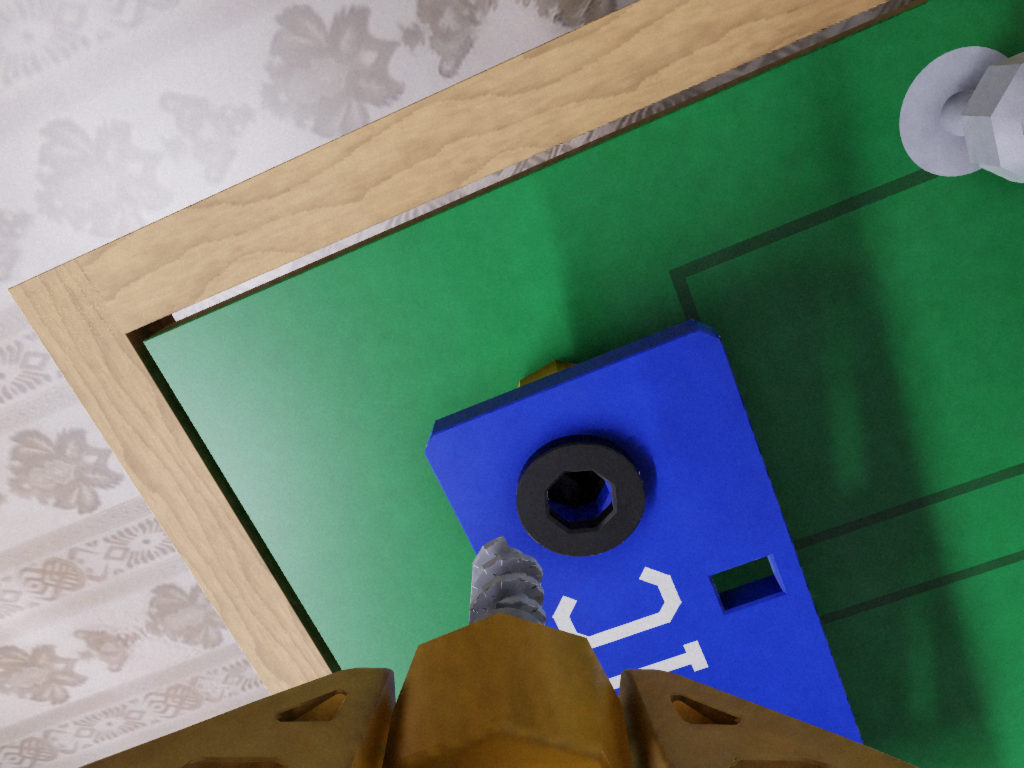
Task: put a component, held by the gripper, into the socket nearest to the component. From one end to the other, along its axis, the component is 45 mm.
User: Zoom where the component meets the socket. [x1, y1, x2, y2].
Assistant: [280, 238, 810, 768]
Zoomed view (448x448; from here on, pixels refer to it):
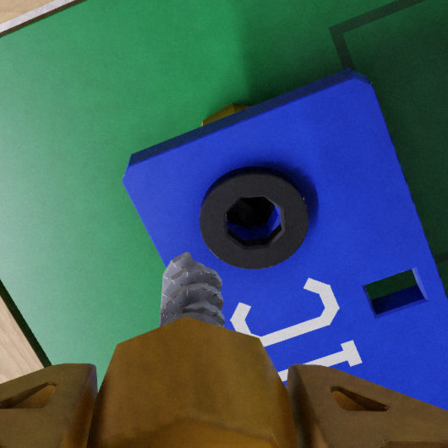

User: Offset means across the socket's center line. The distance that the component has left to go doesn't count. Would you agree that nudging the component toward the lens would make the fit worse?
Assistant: Yes

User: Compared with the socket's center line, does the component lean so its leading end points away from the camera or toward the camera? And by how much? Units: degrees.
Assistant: 0.6 deg toward

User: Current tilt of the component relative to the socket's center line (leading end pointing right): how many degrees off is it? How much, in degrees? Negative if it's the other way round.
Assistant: -0.8

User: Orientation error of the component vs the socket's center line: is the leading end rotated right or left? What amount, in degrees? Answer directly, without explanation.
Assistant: 0.8 deg left

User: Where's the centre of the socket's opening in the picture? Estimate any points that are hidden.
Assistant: (254, 223)

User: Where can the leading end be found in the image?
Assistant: (191, 274)

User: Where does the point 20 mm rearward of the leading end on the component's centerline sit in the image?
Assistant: (191, 352)

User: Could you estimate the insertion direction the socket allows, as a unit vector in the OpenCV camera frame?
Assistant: [0.01, -0.34, 0.94]

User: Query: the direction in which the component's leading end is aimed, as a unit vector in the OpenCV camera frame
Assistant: [0.00, -0.35, 0.94]

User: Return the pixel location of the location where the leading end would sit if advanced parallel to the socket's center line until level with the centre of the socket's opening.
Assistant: (194, 199)

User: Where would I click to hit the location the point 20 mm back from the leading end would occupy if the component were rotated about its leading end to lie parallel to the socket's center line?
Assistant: (189, 351)

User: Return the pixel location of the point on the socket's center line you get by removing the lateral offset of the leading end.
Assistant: (265, 303)
